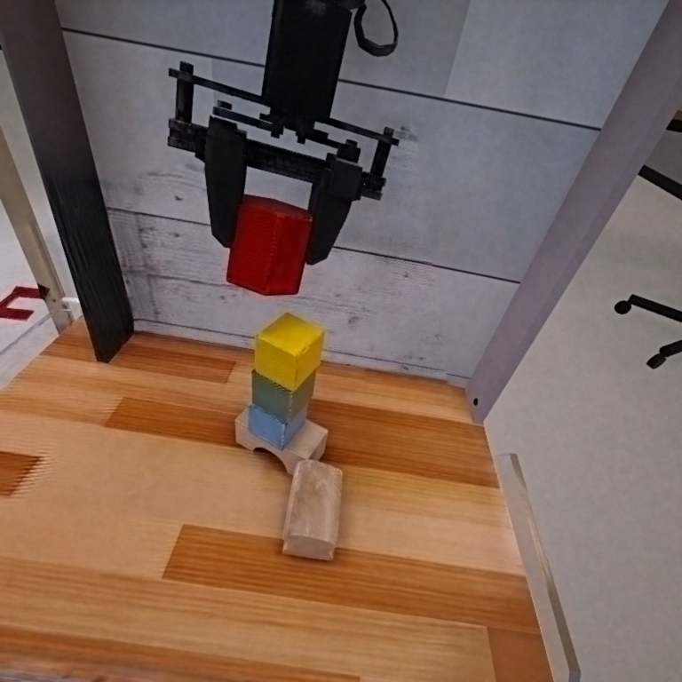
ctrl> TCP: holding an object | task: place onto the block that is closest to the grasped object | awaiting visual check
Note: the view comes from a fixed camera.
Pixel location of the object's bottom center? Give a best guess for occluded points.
(262, 281)
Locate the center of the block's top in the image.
(291, 331)
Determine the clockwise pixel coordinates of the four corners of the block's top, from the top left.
(255, 334), (286, 310), (325, 329), (297, 356)
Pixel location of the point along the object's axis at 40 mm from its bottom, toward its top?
(276, 207)
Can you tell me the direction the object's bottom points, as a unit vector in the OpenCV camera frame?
[-0.26, 0.87, 0.42]
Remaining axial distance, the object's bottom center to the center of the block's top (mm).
23.8 mm
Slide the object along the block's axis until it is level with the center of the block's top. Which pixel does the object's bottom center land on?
(261, 316)
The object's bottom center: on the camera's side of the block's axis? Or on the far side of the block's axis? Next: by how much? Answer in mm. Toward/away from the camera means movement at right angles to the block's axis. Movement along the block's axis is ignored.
Far side, 12.7 mm
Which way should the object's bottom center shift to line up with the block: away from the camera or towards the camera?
Towards
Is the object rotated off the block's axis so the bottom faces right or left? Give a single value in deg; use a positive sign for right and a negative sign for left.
-8.2
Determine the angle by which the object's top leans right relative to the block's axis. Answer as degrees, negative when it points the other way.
+8.2
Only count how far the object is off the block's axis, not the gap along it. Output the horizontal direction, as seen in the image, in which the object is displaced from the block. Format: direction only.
left
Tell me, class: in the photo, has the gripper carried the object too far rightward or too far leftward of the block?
It has carried it too far leftward.
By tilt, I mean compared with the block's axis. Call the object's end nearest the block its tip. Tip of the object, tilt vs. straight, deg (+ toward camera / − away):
13.1°
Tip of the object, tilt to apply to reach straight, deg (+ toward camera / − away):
-13.1°
